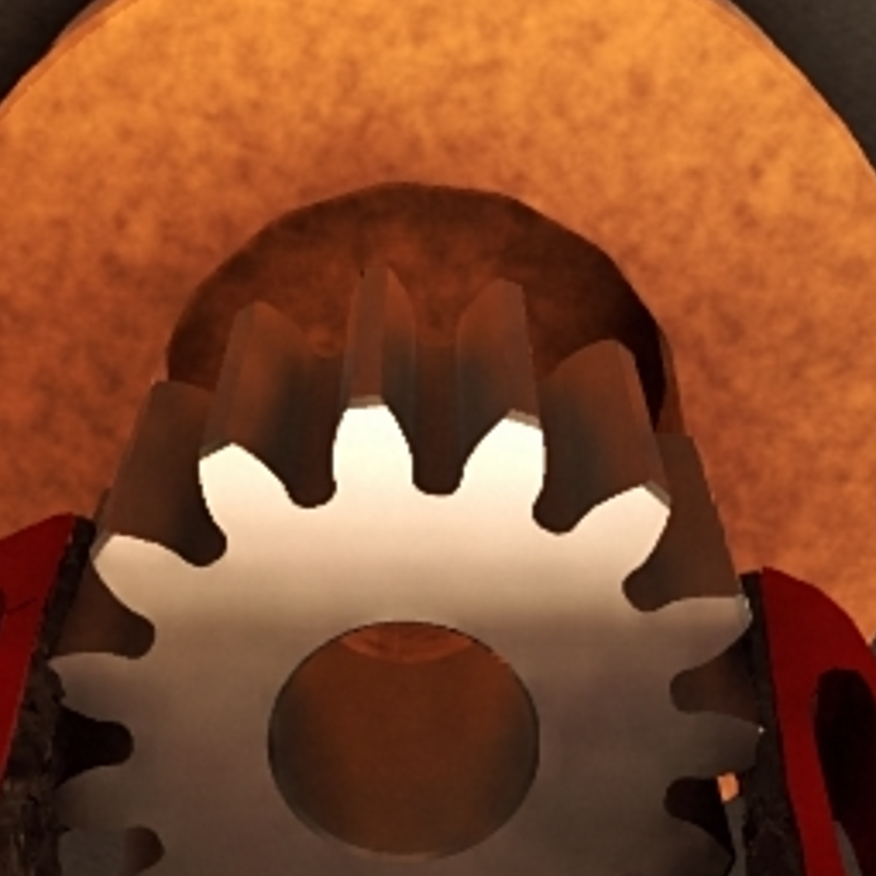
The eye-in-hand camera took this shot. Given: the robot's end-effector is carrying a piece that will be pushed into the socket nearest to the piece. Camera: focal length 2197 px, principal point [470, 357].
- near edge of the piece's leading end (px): [402, 263]
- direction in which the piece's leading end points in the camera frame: [-0.02, -0.33, 0.94]
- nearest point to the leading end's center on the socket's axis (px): [420, 605]
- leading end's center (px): [408, 560]
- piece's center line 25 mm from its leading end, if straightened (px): [410, 732]

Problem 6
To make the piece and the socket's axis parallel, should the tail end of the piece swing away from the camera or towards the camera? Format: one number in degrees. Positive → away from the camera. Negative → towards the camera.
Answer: -1

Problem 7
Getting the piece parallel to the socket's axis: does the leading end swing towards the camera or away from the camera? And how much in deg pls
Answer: away, 1°
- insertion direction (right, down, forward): [-0.03, -0.31, 0.95]
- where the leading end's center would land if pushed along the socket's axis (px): [406, 406]

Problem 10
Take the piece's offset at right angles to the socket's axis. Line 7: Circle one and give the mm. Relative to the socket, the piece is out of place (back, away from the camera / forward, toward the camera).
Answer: Forward, toward the camera, 3.4 mm
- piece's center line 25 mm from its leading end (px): [404, 741]
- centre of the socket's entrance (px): [417, 445]
